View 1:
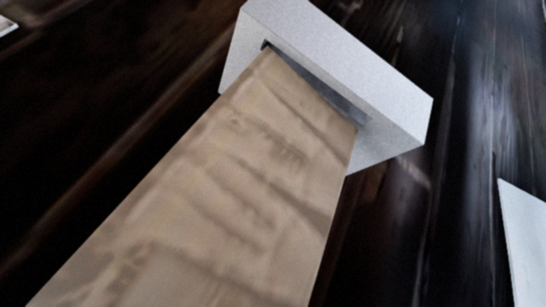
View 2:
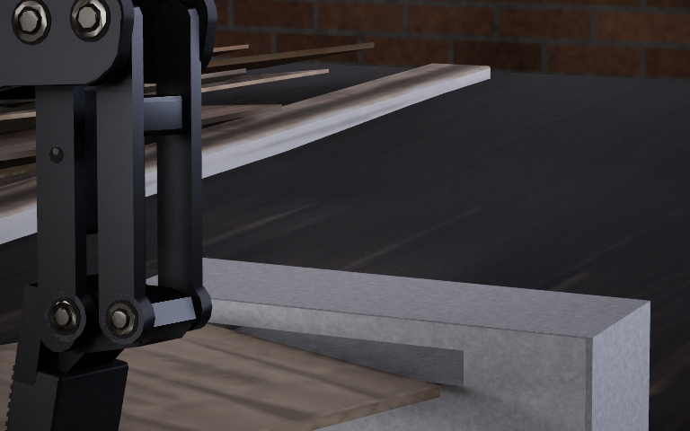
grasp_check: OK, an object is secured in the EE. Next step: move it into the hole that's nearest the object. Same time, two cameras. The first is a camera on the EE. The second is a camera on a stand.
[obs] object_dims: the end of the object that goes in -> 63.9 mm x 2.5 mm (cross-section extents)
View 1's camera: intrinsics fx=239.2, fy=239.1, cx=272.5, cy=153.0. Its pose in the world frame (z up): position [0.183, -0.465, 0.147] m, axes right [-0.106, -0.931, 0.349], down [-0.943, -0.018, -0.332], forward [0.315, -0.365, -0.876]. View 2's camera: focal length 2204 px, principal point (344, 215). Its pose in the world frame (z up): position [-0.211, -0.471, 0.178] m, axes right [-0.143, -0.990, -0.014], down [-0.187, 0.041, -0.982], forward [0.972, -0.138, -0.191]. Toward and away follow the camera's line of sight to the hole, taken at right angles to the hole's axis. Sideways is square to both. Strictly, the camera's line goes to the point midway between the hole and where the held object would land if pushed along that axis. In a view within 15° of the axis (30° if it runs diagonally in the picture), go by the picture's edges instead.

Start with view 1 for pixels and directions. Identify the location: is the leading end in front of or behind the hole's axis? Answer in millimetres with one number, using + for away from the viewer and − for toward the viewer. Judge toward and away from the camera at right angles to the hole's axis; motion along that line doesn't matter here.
-0.3
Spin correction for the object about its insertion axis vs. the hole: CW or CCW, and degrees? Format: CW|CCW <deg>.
CCW 8
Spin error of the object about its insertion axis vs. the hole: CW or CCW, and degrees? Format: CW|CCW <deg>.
CW 8
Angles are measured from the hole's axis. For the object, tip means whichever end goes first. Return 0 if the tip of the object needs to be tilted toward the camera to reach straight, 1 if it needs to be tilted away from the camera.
0
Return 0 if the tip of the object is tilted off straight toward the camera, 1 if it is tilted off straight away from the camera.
1
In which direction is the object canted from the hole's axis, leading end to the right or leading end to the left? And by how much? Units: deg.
1° left
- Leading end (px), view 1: (314, 91)
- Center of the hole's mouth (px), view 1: (317, 84)
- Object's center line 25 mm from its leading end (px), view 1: (297, 122)
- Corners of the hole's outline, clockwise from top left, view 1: (264, 38), (373, 118), (363, 125), (259, 49)
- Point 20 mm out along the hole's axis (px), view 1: (302, 110)
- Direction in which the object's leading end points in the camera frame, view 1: [0.40, -0.71, 0.59]
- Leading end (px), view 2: (308, 356)
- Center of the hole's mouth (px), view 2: (318, 351)
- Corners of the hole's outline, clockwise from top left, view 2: (182, 319), (463, 350), (463, 386), (183, 352)
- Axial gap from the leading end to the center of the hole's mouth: 5.5 mm
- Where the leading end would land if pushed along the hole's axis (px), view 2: (320, 350)
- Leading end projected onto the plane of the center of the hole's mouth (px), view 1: (317, 84)
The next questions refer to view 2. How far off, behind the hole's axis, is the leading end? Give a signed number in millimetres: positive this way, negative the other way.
-0.5
